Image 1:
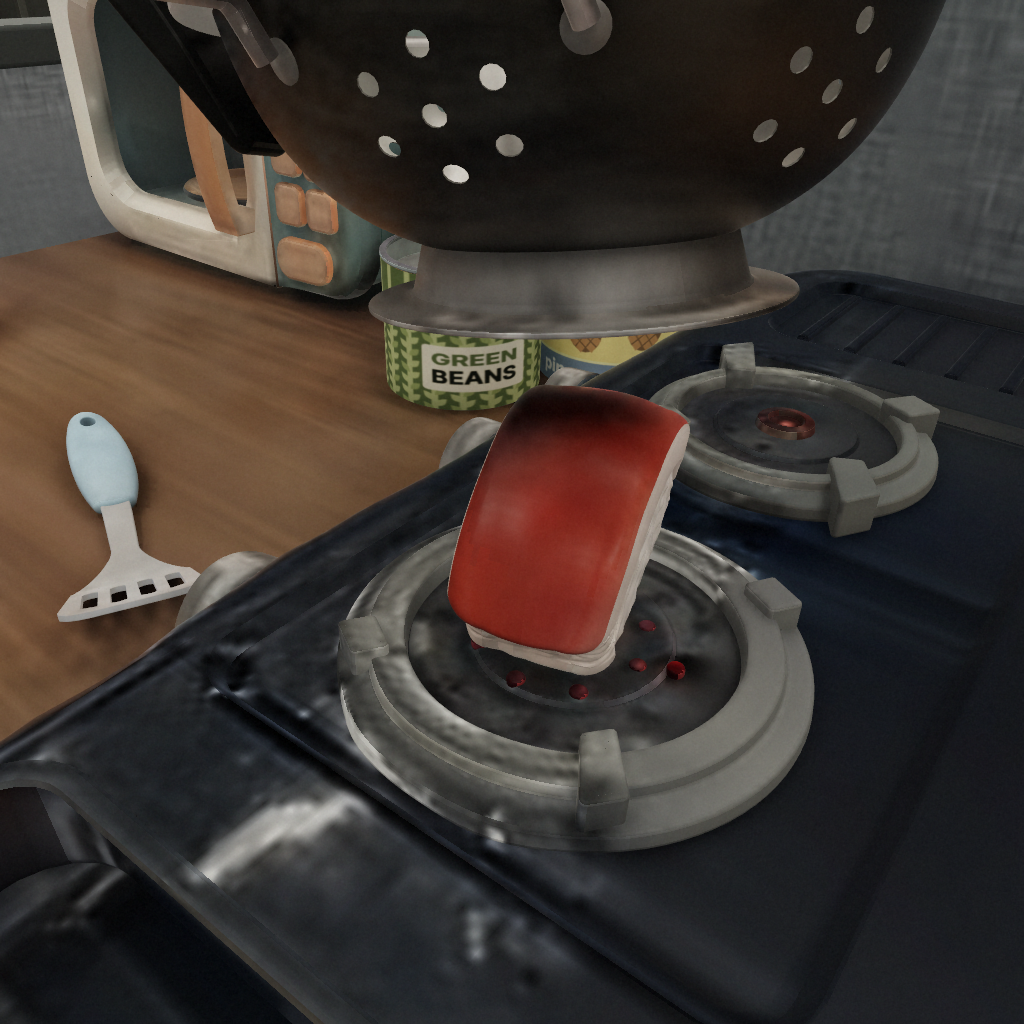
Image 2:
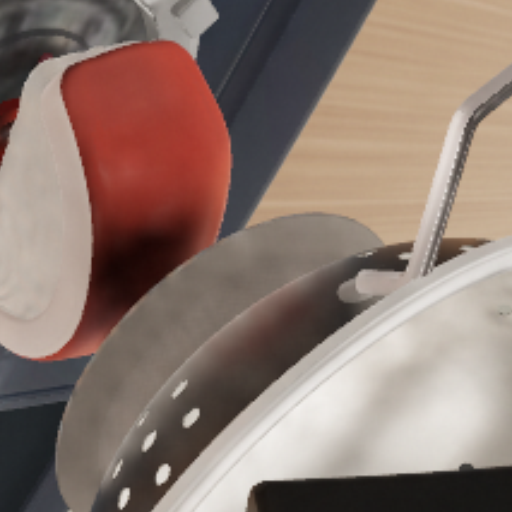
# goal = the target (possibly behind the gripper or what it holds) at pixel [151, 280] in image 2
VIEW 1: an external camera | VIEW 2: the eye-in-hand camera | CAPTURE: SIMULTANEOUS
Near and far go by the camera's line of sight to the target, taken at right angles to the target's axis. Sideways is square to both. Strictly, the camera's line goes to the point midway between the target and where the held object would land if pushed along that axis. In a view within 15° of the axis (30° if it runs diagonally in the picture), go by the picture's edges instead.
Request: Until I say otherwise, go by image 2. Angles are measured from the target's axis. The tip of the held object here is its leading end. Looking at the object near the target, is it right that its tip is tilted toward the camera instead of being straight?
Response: No
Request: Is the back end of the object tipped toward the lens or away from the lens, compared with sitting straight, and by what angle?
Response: Toward the lens, 11.4°
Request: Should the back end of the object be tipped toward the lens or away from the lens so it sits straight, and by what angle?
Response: Away from the lens, 11.4°
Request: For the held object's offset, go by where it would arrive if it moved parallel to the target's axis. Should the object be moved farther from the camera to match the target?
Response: No
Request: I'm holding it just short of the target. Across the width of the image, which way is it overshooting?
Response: To the left.
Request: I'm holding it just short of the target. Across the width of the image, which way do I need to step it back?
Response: To the right.
